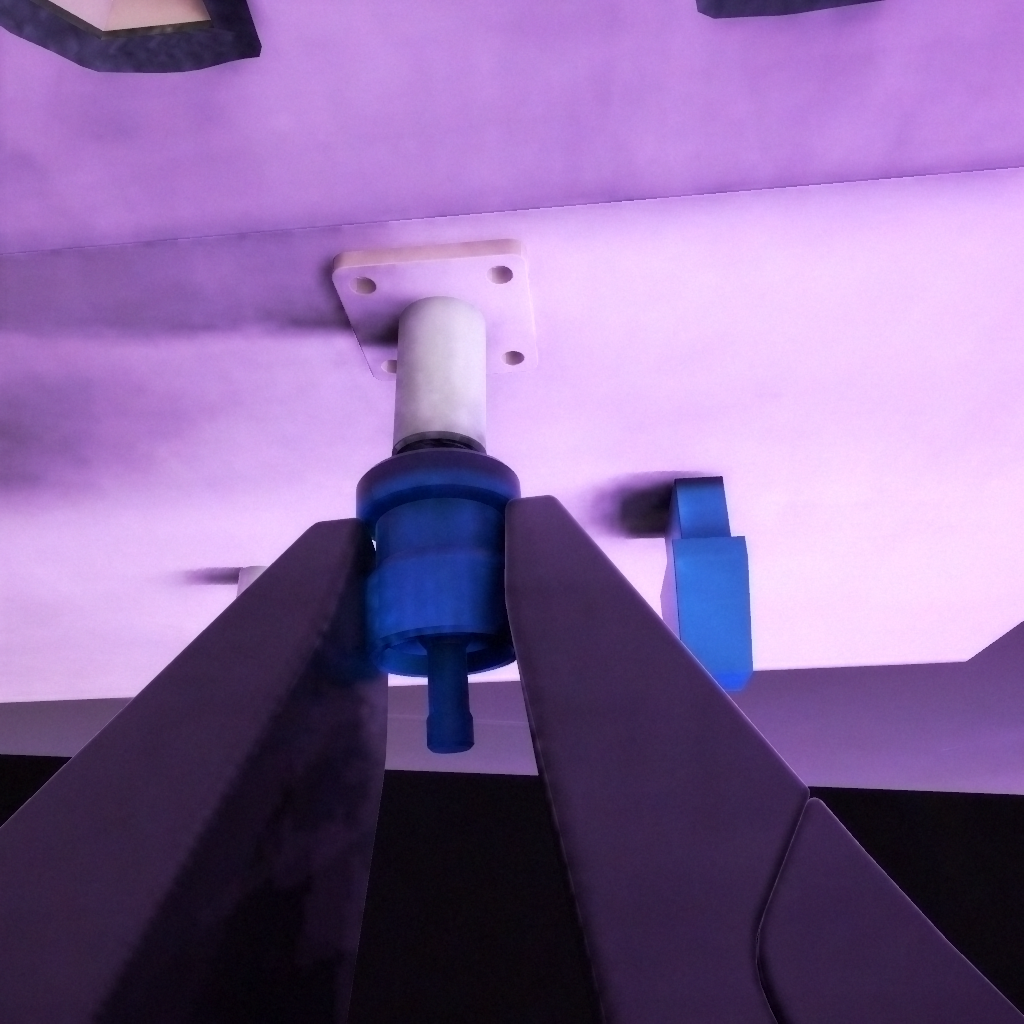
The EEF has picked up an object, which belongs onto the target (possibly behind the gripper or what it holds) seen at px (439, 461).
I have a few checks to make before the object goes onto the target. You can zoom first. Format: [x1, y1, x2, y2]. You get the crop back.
[150, 290, 650, 790]
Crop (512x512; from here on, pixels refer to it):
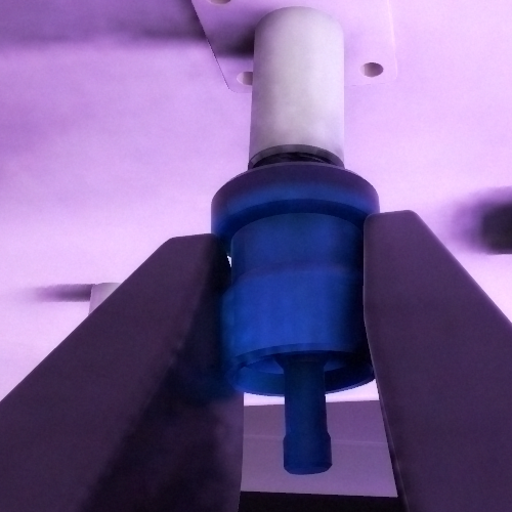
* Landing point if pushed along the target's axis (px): (296, 164)
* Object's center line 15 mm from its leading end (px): (303, 377)
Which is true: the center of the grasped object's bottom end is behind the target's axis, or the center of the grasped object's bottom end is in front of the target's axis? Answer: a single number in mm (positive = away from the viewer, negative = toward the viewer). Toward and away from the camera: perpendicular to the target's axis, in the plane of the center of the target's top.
-2
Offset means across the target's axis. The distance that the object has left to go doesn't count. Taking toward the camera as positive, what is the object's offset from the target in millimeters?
2 mm
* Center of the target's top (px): (296, 175)
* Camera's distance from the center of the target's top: 7.5 cm
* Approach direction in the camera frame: [-0.02, -0.90, 0.44]
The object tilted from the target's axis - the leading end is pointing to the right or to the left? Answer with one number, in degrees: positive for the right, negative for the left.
-3
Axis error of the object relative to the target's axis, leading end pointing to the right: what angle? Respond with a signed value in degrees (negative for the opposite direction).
-3
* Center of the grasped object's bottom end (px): (295, 201)
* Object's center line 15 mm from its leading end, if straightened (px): (291, 378)
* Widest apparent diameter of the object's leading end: 168 px
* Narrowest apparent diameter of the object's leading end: 78 px
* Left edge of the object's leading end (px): (210, 203)
